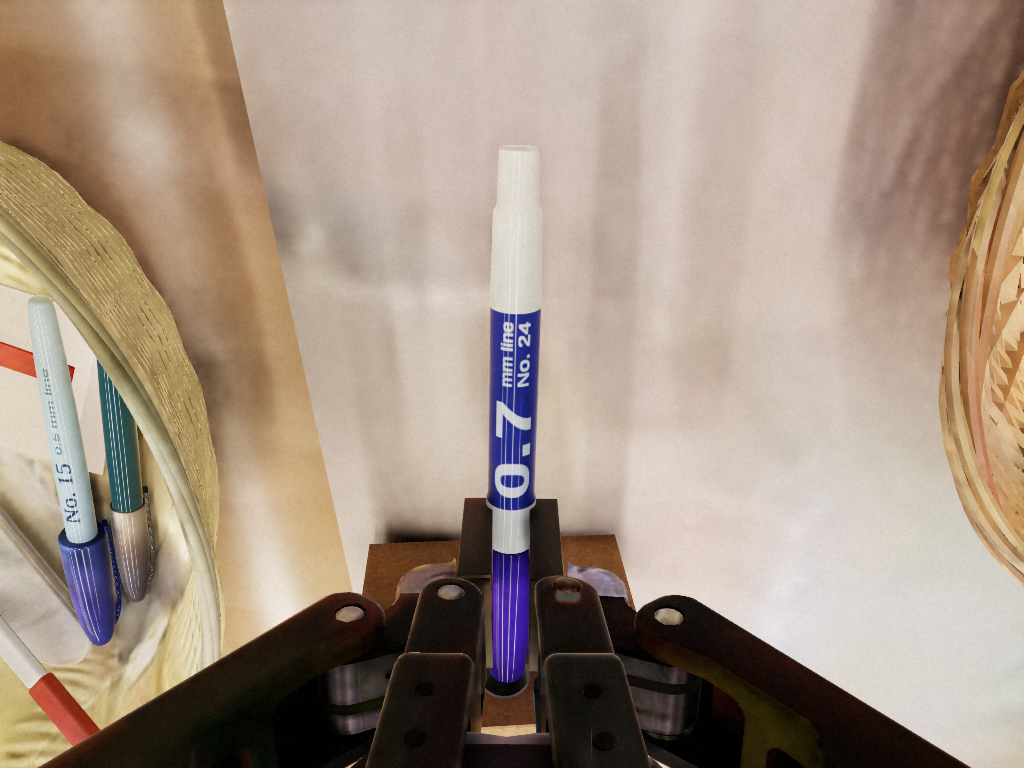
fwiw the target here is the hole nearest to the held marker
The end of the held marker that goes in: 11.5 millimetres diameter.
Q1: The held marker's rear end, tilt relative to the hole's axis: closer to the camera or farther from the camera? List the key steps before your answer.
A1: If it were straight, the held marker would be seen about 37° from end-on
It's seen about 43° from end-on
Its rear end leans 43 - 37 = 6° farther from the camera, so its leading end points closer to the camera
Answer: Farther
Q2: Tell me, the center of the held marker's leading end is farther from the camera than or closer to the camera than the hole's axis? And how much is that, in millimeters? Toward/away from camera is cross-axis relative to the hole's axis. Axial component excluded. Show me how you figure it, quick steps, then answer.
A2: Leading end at (507, 668), hole at (504, 674)
Gap along the axis ≈ 1.5 mm
Pushed straight in, it lands at (507, 672)
Its miss has a component of 2.6 px farther from the camera
Scale that way ≈ 3.15 px/mm
Offset = 2.6 / 3.15 = 0.8 mm
Answer: 0.8 mm farther
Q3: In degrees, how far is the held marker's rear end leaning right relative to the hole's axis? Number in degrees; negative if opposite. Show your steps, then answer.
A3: Leading end at (507, 668)
50 mm back along its center line: (510, 517)
If it were straight, that would be at (508, 530)
The difference has a component of 1.9 px right
At about 4.16 px/mm, that's 1.9 / 4.16 = 0.5 mm
Its rear end leans asin(0.5 / 50) = 1° that way, so its leading end points left
Answer: 1
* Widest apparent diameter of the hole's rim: 48 px
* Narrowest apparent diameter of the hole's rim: 41 px
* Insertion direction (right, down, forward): [-0.01, 0.86, 0.51]
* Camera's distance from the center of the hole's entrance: 20.8 cm
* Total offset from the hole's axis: 1.1 mm
